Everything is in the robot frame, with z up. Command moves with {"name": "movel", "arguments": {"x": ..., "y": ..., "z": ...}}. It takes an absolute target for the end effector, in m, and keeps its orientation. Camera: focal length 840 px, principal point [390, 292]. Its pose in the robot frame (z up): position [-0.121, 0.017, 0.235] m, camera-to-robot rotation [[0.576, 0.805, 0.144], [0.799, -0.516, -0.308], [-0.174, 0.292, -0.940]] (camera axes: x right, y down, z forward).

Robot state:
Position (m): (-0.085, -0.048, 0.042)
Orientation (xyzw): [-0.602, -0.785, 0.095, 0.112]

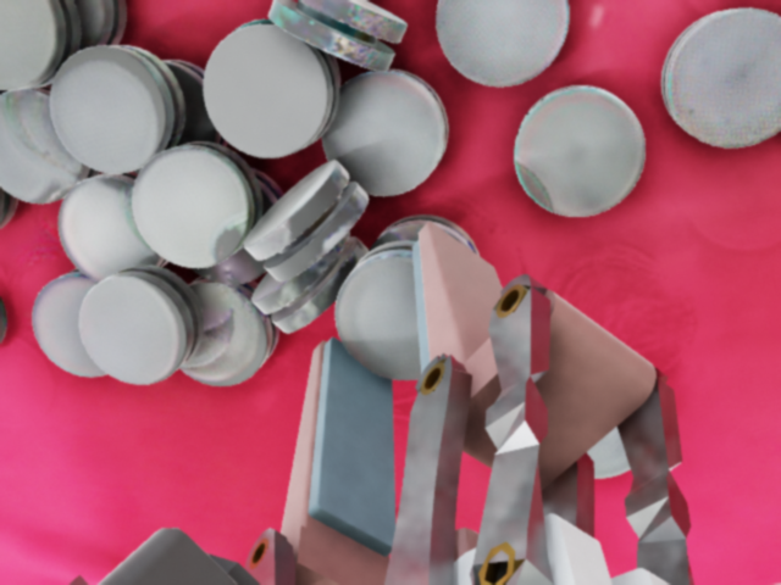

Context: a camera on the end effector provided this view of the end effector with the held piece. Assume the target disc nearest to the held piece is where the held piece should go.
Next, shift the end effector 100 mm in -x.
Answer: {"name": "movel", "arguments": {"x": -0.185, "y": -0.048, "z": 0.042}}
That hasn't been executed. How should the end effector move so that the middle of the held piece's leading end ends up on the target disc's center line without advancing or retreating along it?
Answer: {"name": "movel", "arguments": {"x": -0.085, "y": -0.048, "z": 0.042}}
